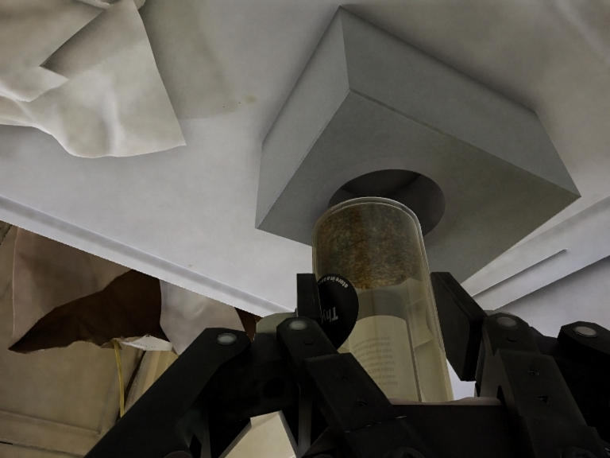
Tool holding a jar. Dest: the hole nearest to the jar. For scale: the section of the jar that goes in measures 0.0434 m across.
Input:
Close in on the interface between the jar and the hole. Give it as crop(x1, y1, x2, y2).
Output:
crop(190, 80, 550, 440)
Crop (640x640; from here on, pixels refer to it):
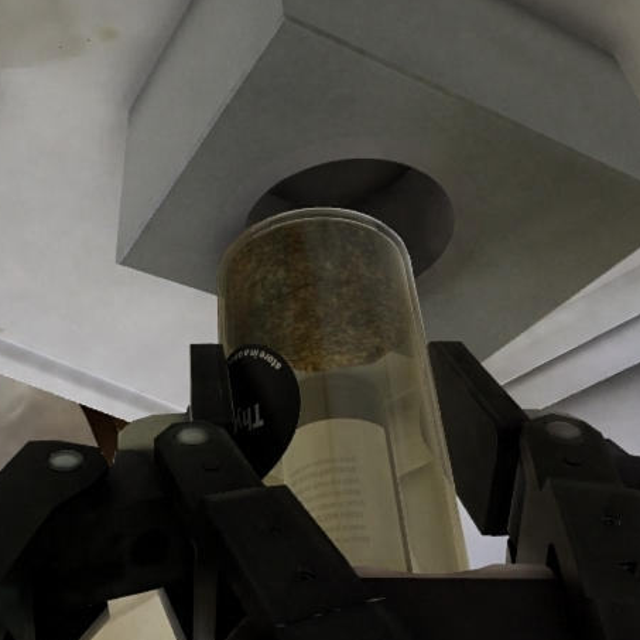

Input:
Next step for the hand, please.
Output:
Swing the jar's back end 4.2° toward the viewer, pivoting on its leading end. Shift the jar 9 mm to the right and 4 mm toward the viewer. Then guide it straight in.

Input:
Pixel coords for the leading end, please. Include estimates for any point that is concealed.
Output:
(310, 259)

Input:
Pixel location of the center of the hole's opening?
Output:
(347, 236)

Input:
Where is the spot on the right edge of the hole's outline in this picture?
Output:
(454, 221)

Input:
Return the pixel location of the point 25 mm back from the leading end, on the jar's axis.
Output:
(321, 354)

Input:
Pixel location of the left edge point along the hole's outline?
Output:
(243, 250)

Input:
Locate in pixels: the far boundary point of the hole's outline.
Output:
(354, 299)

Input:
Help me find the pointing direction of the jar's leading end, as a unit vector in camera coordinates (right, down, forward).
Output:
[-0.01, -0.81, 0.59]

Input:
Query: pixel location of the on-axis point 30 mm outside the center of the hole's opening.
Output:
(364, 347)

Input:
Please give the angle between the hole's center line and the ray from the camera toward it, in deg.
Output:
48.5°

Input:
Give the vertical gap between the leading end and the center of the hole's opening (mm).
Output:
2 mm

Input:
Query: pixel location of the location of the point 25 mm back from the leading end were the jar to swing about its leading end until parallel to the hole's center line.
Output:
(321, 350)

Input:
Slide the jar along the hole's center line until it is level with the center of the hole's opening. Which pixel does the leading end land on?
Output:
(310, 254)
